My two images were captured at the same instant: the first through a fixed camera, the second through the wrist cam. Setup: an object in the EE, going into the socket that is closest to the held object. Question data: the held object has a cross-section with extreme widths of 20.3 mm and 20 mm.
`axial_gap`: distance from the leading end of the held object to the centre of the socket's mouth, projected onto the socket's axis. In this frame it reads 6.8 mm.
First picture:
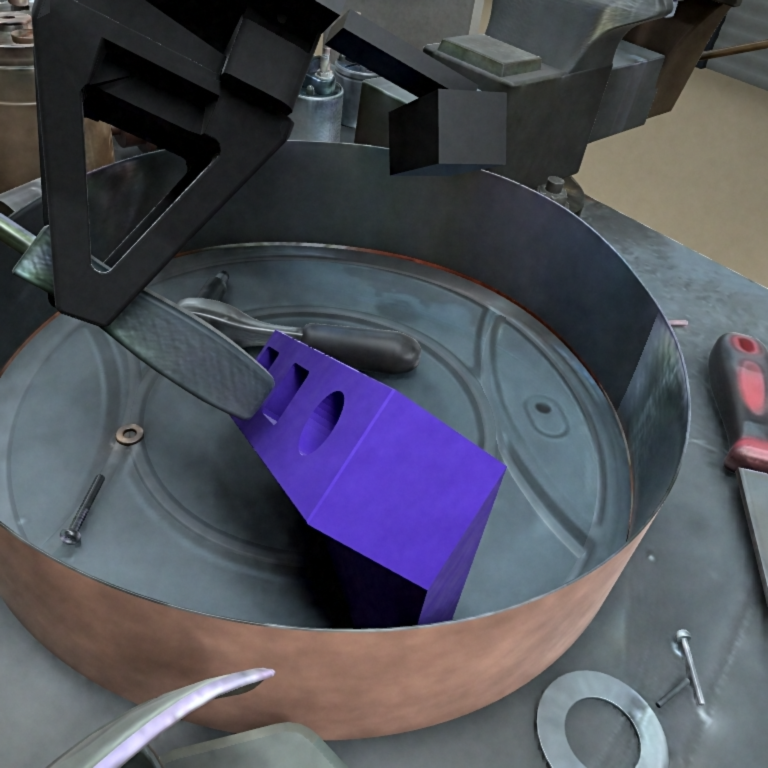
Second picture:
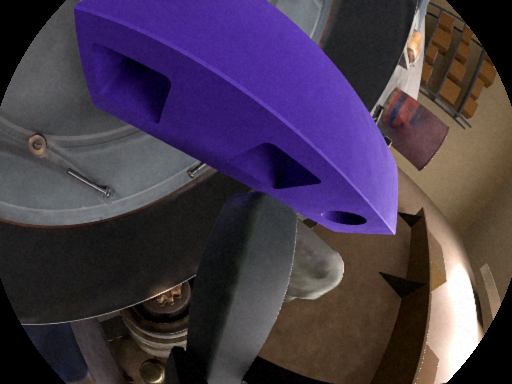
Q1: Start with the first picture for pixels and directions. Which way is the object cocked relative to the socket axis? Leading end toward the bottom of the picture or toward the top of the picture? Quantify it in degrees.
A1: down, 2 degrees
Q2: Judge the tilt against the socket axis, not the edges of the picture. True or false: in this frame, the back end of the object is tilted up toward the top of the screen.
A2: True
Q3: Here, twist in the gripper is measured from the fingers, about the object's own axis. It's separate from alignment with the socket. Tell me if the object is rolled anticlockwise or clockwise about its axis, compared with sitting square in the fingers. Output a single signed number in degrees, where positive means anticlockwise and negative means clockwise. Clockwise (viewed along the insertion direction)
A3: -3
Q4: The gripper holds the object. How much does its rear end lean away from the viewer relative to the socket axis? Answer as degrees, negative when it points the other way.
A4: 0
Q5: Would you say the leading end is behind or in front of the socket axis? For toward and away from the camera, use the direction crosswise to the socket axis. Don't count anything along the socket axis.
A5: in front
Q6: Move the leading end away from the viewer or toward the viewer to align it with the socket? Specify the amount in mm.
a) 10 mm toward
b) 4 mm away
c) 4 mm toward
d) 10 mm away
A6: b
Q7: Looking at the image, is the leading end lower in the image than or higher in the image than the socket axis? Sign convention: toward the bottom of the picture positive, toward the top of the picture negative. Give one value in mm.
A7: +6
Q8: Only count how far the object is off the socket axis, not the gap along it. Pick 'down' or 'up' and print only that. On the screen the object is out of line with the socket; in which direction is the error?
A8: down
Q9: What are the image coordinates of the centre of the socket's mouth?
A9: (284, 392)
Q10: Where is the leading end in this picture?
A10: (261, 398)
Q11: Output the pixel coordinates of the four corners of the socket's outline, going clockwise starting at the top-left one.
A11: (294, 362), (310, 372), (274, 425), (261, 411)
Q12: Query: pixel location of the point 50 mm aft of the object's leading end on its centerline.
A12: (128, 311)
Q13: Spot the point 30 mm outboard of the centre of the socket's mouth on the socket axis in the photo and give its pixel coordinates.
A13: (209, 345)
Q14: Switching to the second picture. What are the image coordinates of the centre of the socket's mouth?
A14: (272, 171)
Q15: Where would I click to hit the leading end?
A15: (264, 199)
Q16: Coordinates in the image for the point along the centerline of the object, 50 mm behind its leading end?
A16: (219, 348)
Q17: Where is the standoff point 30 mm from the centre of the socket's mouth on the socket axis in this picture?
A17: (241, 275)
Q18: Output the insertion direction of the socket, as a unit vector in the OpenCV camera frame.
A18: [0.29, -0.91, 0.29]
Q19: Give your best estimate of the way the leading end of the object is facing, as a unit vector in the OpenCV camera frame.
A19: [0.27, -0.91, 0.31]
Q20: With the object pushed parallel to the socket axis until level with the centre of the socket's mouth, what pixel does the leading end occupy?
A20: (269, 179)
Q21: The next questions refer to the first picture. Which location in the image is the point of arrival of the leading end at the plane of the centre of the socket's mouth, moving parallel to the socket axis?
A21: (278, 409)
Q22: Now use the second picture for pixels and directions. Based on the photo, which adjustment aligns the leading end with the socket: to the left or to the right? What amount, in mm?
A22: 0 mm
